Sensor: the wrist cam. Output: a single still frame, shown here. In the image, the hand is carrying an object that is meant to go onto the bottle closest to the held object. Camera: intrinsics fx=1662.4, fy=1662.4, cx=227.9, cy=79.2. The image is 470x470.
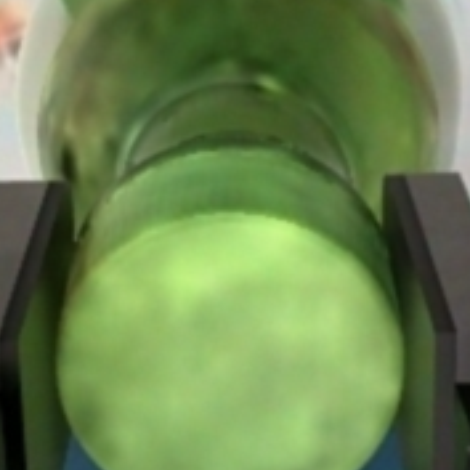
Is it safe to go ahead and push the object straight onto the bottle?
Not yet. Tilt the object's rear end 3.0 deg to the near side, pivoting on its leading end. Shift the object 4 mm to the far side. Then guide it straight on.

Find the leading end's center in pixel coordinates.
(231,288)

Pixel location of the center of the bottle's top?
(235,243)

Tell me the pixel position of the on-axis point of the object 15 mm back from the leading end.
(230,363)

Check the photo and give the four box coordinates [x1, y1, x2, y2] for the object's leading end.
[69, 136, 392, 431]

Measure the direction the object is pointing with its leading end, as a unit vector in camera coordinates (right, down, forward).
[0.01, -0.31, 0.95]

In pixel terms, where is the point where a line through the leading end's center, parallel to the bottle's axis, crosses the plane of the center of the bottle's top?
(233,208)
